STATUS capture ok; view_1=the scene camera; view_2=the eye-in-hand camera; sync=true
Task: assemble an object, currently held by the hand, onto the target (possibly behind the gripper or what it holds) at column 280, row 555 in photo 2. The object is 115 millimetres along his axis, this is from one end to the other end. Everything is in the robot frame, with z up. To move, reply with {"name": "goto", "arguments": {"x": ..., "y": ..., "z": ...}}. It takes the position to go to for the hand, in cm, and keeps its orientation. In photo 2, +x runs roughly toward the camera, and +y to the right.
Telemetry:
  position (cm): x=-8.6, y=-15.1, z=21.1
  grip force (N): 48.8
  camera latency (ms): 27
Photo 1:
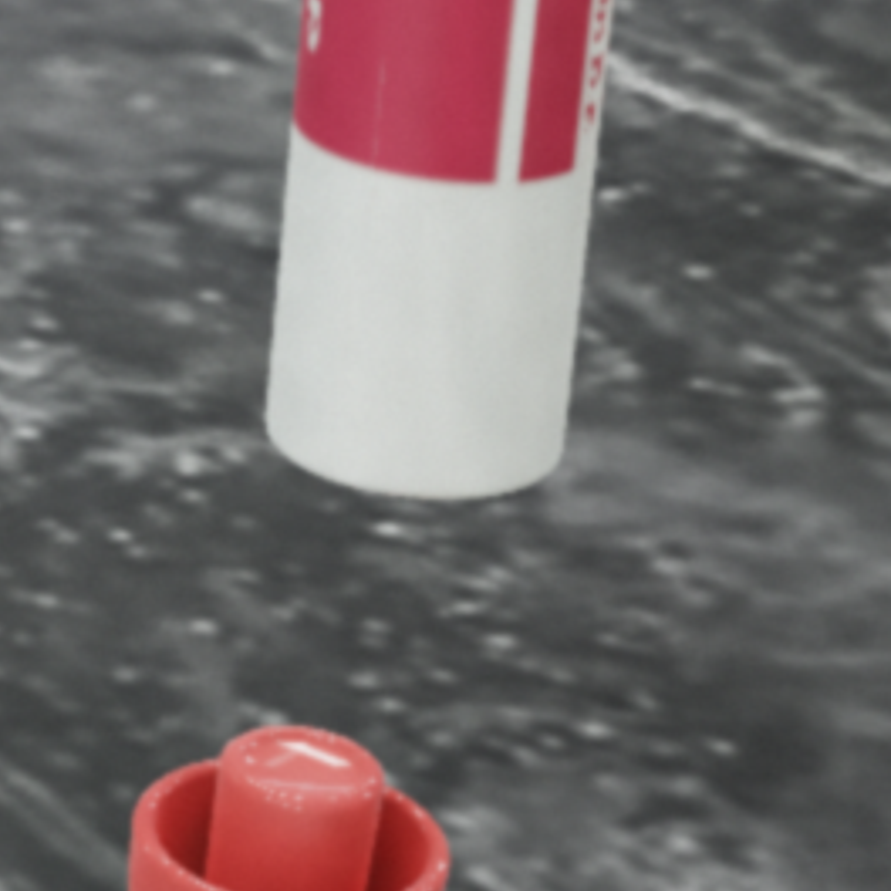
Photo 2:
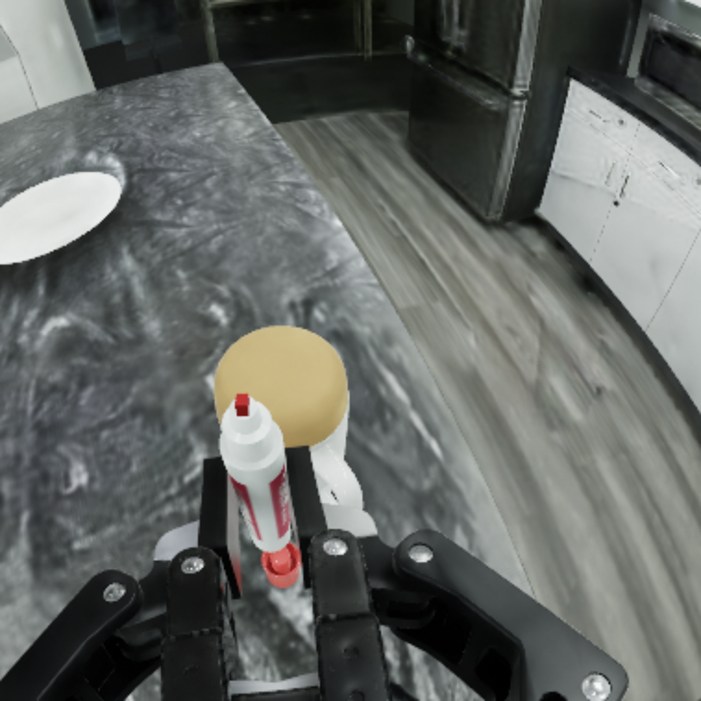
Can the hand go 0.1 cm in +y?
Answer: {"name": "goto", "arguments": {"x": -8.6, "y": -15.0, "z": 21.1}}
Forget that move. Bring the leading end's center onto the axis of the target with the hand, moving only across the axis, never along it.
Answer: {"name": "goto", "arguments": {"x": -8.3, "y": -14.9, "z": 21.1}}
